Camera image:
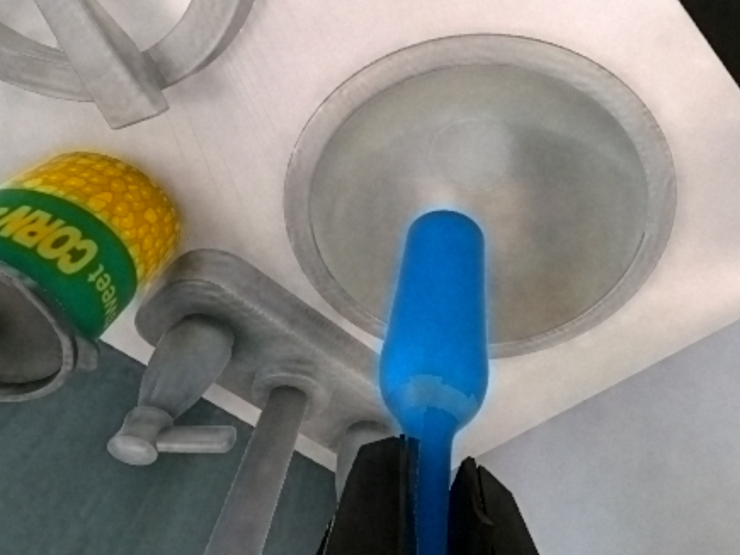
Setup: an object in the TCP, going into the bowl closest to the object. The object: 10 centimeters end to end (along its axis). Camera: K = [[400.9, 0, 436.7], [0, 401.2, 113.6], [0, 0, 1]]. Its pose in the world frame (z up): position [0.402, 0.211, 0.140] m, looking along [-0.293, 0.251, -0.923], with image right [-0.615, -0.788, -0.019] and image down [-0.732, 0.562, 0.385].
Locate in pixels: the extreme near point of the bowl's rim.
(471, 65)

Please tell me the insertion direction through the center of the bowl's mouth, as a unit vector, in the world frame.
[0.00, 0.00, -1.00]

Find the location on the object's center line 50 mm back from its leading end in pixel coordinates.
(434, 359)

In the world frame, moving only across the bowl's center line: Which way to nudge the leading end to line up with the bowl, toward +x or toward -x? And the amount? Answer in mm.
-x, 9 mm

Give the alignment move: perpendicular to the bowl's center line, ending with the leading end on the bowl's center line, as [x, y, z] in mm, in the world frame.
[-8.6, -10.1, 0.0]

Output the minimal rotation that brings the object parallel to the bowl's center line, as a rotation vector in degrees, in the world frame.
[5, 1, 0]

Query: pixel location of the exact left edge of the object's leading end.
(408, 237)

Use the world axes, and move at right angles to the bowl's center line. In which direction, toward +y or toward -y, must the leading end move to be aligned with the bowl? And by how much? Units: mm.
-y, 10 mm

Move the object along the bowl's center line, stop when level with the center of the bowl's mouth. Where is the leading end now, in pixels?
(445, 227)

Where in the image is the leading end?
(445, 237)

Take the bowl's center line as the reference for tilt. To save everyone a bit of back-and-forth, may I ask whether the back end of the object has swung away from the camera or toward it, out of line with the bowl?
Away

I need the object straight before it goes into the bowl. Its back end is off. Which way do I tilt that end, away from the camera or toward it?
Toward the camera.

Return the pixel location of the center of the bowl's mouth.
(477, 228)

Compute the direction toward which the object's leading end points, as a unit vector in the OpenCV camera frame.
[0.08, -0.44, 0.89]

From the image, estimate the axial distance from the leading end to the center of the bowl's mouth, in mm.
7 mm

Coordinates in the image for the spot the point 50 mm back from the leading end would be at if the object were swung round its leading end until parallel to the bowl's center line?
(445, 352)

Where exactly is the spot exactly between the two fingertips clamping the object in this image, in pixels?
(419, 485)
